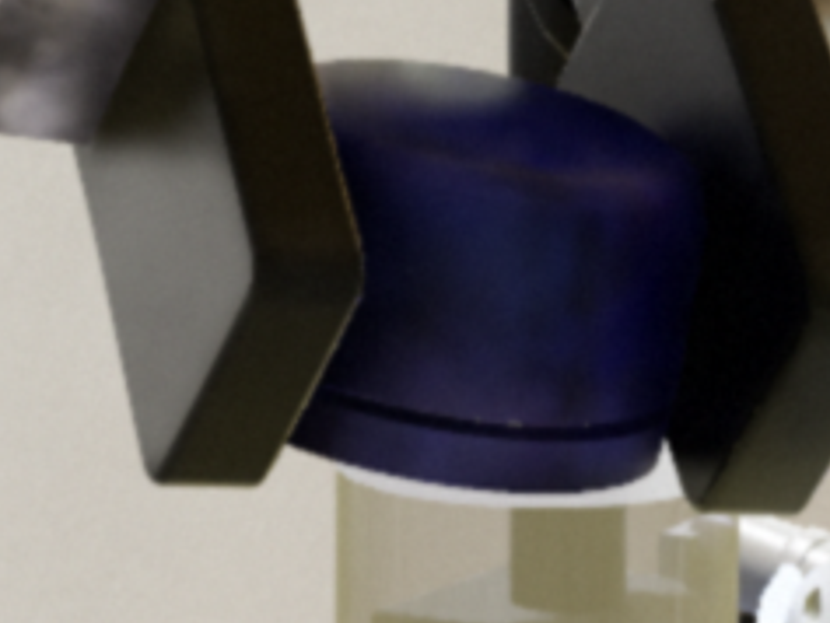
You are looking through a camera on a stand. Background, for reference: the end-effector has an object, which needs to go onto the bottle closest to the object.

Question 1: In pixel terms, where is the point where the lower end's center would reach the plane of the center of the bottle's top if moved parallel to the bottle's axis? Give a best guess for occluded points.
(422, 489)

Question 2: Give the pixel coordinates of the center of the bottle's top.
(538, 461)

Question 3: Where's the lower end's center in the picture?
(422, 411)

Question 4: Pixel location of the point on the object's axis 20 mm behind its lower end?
(479, 107)

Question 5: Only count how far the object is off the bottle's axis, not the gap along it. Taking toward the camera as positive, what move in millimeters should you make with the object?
-8.2 mm

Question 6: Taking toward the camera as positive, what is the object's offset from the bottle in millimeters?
8.2 mm

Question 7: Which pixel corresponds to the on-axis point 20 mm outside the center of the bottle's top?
(537, 153)

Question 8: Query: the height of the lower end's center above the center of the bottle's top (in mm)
5.0 mm

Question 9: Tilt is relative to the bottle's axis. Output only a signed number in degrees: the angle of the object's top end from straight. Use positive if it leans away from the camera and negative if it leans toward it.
-5

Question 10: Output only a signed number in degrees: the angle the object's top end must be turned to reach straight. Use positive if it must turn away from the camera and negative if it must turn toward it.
5

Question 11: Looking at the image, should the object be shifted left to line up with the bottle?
No

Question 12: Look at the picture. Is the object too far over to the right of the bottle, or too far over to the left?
left

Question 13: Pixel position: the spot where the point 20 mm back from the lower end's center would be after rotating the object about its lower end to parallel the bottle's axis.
(419, 96)

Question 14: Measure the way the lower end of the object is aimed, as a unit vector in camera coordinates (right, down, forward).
[-0.19, 0.94, 0.28]
